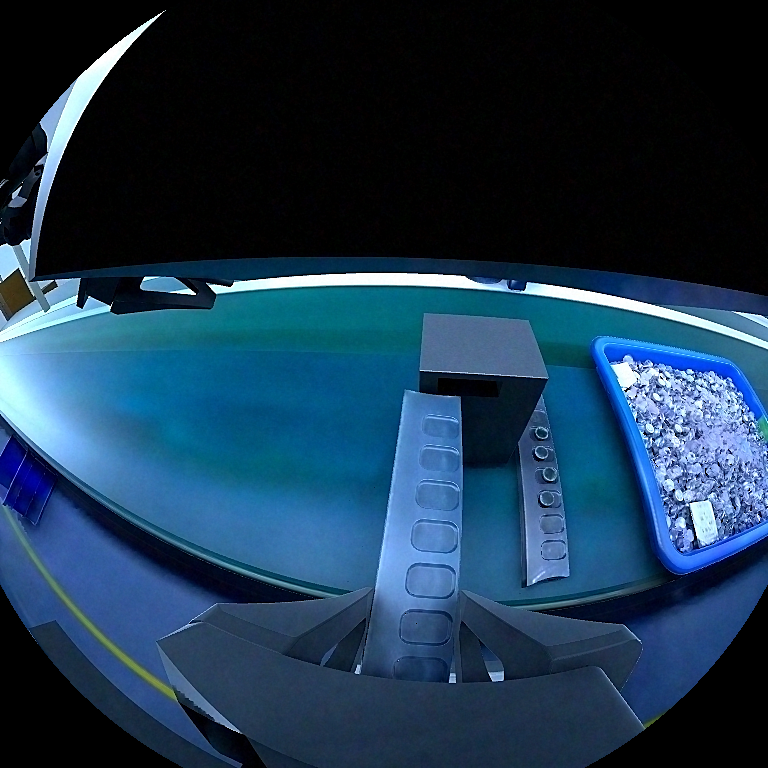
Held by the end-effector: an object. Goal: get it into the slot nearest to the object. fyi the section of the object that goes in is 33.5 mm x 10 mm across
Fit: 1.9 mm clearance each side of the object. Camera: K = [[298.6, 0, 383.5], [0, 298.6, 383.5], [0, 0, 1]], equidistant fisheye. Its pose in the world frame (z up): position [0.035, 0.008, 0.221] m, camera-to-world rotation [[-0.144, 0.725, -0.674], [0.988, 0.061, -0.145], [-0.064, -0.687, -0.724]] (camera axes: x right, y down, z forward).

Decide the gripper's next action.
Tilt the object's back end 2° away from the viewer, pivoting on its leading end. Roll it 6° anticlockwise, as seen from its back end. Shift the object 22.4 mm to the right and 7.8 mm toward the viewer. Then push it straight in.
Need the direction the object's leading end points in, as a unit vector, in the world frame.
[-1.00, 0.00, -0.04]
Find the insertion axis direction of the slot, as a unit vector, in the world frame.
[-1.00, 0.00, 0.00]
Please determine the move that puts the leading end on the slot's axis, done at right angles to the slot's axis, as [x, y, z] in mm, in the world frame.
[0.0, 21.5, 10.1]
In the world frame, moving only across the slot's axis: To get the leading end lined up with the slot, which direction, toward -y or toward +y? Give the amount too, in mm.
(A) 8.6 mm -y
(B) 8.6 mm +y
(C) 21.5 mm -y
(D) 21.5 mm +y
D
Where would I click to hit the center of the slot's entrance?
[469, 388]
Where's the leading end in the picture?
[431, 398]
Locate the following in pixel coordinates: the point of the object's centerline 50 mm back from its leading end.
[427, 471]
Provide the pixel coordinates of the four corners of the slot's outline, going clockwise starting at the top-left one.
[438, 377], [503, 381], [498, 397], [436, 394]
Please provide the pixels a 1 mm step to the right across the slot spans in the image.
1.7
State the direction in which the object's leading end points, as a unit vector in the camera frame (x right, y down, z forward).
[0.14, -0.70, 0.70]
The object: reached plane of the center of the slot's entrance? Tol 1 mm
yes
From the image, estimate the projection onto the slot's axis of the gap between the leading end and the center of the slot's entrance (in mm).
0.6 mm
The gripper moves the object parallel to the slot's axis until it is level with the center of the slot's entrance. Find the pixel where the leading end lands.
[431, 397]
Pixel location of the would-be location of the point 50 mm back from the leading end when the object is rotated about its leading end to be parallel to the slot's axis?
[426, 473]
